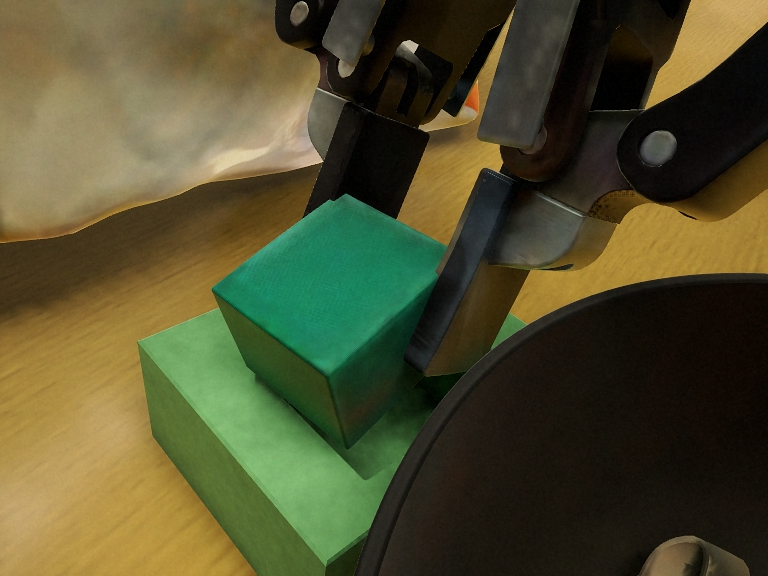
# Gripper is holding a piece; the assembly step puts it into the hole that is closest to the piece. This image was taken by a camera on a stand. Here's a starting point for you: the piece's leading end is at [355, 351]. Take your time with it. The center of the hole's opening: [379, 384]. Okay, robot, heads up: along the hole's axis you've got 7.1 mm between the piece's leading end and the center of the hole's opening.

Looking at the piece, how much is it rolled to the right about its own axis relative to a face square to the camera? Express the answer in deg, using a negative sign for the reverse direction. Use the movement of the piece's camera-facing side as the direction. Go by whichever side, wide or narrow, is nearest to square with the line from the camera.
+35.7

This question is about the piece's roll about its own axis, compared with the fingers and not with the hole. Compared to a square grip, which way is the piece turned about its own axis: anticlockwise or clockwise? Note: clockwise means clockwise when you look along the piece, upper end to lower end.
Anticlockwise

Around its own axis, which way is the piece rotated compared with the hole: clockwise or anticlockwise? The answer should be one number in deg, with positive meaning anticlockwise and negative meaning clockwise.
+5.0

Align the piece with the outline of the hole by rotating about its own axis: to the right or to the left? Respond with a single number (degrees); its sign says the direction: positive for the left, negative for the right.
+5.0
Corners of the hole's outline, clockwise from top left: [260, 375], [389, 310], [495, 393], [366, 483]
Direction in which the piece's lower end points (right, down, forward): [0.10, 0.67, 0.74]
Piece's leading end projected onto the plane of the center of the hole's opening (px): [352, 375]

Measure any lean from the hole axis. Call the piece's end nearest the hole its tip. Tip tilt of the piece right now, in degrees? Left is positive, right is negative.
-11.1°

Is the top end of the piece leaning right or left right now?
Left
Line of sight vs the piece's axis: 37.5°

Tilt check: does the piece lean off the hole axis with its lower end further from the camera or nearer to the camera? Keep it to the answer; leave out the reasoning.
Further

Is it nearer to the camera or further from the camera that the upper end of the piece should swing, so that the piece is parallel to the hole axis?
Further

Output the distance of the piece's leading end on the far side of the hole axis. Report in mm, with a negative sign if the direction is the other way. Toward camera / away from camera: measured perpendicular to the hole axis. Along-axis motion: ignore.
+1.5

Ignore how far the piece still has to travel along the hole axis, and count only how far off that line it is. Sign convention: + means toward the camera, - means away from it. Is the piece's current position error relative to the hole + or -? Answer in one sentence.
The error is -.
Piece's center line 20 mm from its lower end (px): [340, 286]
